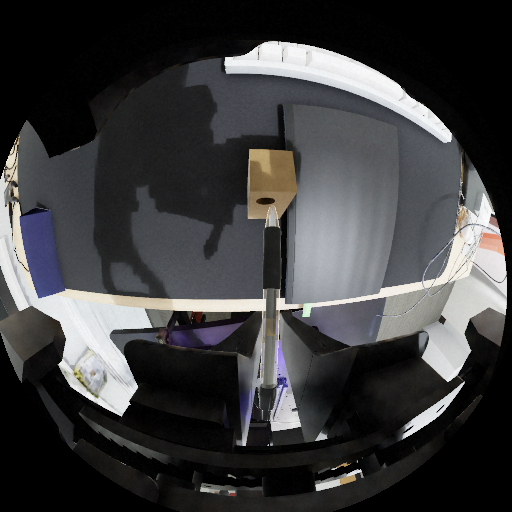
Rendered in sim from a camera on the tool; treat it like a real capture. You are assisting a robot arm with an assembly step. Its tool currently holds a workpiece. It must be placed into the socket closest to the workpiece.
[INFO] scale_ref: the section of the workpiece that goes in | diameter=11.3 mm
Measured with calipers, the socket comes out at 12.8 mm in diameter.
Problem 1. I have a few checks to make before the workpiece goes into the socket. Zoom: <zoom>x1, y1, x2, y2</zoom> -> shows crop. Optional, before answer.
<zoom>210, 170, 310, 270</zoom>
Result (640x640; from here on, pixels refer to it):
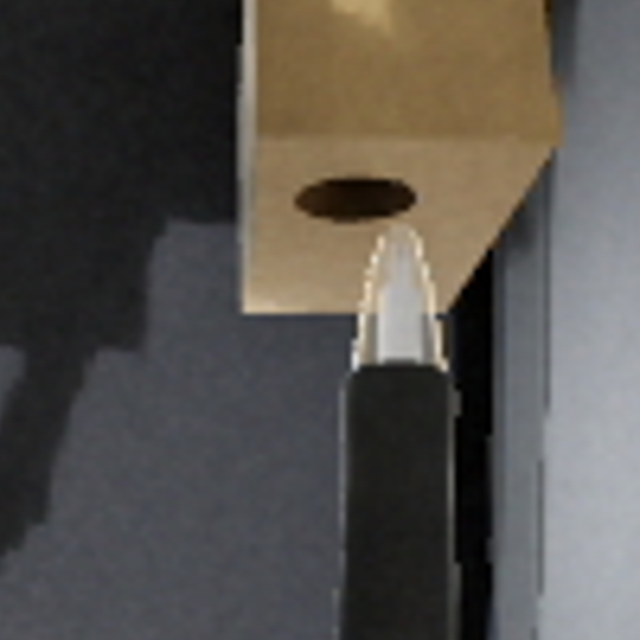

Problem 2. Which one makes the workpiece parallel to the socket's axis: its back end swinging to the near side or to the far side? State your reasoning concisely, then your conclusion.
If it were straight, the workpiece would be seen about 70° from end-on
It's seen about 60° from end-on
Its back end leans 70 - 60 = 10° to the near side, so its leading end points to the far side
=> far side

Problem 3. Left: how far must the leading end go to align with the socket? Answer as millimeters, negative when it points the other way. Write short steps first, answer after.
Leading end at (398, 234), socket at (355, 200)
Gap along the axis ≈ 3.1 mm
Pushed straight in, it lands at (397, 207)
Its miss has a component of 41.3 px right
Scale that way ≈ 9.46 px/mm
Offset = 41.3 / 9.46 = 4.4 mm
=> 4.4
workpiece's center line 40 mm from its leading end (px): (397, 605)
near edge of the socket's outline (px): (353, 176)
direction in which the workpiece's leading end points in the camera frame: [0.03, -0.97, 0.25]
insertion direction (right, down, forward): [-0.02, -1.00, 0.09]
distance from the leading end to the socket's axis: 5.0 mm
